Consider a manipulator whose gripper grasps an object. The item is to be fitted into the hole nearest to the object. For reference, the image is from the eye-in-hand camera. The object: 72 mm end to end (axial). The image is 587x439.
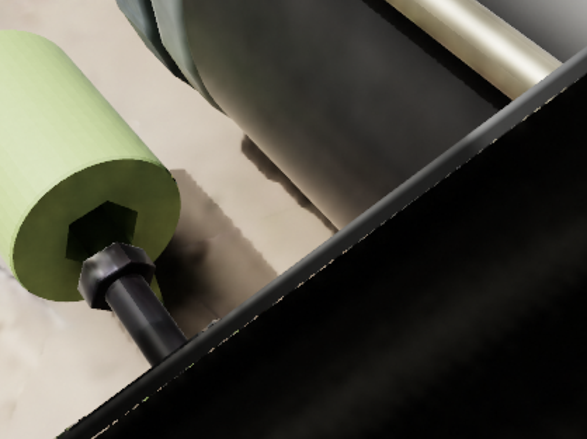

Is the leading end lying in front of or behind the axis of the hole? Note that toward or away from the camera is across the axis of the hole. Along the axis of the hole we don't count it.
Behind
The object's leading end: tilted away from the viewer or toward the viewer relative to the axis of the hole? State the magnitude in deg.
Toward, 3.9 degrees
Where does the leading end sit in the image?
(109, 266)
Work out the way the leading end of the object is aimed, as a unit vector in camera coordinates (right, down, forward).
[-0.58, -0.72, 0.38]
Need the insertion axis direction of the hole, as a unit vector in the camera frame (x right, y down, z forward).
[-0.60, -0.67, 0.44]
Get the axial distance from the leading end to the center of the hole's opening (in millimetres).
4 mm
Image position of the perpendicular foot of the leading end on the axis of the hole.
(112, 248)
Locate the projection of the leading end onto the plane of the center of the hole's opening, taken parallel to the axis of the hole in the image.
(99, 253)
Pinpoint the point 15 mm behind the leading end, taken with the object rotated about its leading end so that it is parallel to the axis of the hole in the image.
(152, 325)
